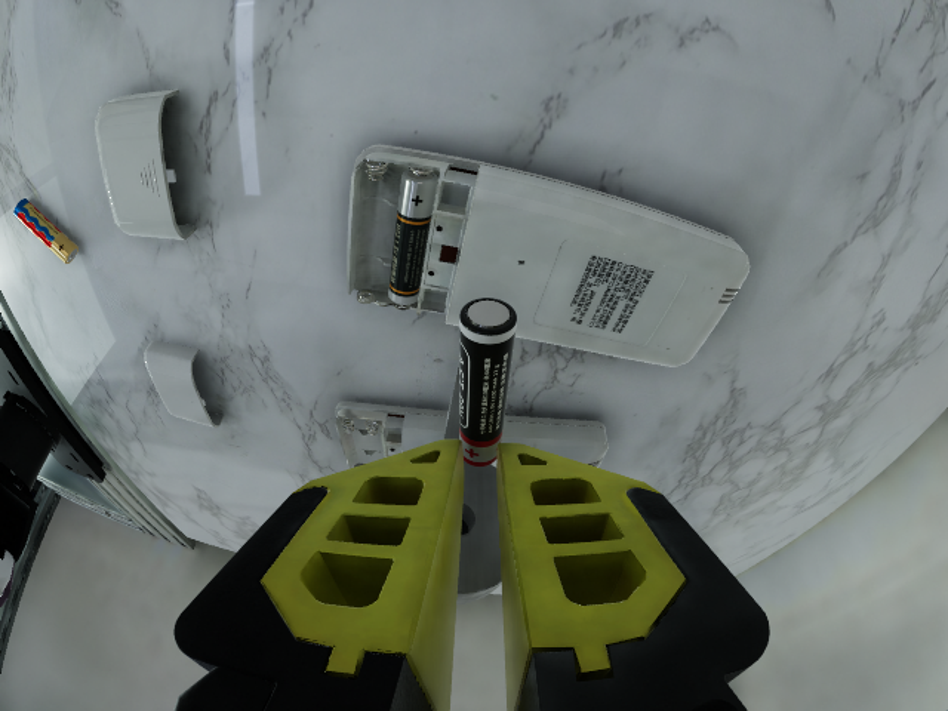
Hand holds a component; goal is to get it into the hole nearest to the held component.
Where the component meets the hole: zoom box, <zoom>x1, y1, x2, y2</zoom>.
<zoom>380, 340, 640, 600</zoom>
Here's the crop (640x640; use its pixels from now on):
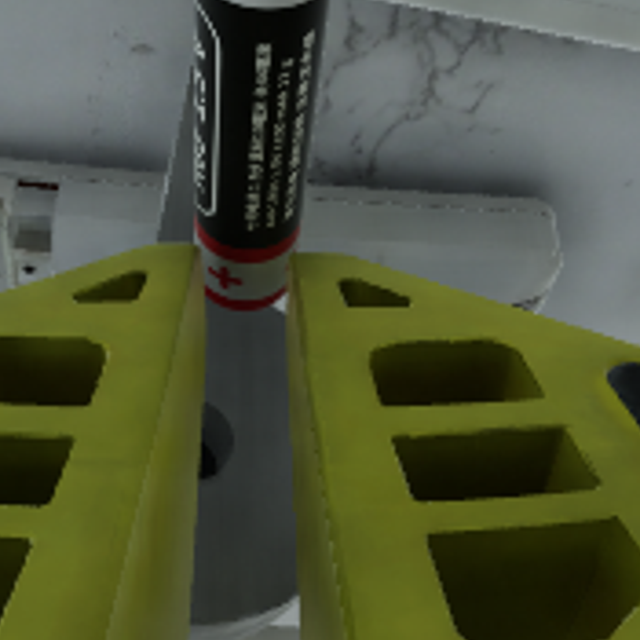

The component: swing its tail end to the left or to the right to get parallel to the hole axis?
right

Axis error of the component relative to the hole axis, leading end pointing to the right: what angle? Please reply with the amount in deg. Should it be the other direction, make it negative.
10

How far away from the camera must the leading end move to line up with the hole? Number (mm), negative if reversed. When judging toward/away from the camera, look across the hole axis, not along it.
-5.9

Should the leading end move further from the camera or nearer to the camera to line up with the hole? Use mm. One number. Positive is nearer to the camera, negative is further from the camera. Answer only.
5.9
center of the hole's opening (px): (189, 438)
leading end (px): (243, 277)
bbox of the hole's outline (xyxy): [143, 397, 234, 480]
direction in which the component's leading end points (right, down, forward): [-0.03, 0.72, 0.70]
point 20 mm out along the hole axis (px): (221, 365)
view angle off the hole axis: 25°
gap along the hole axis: 28.4 mm
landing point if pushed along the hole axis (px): (195, 395)
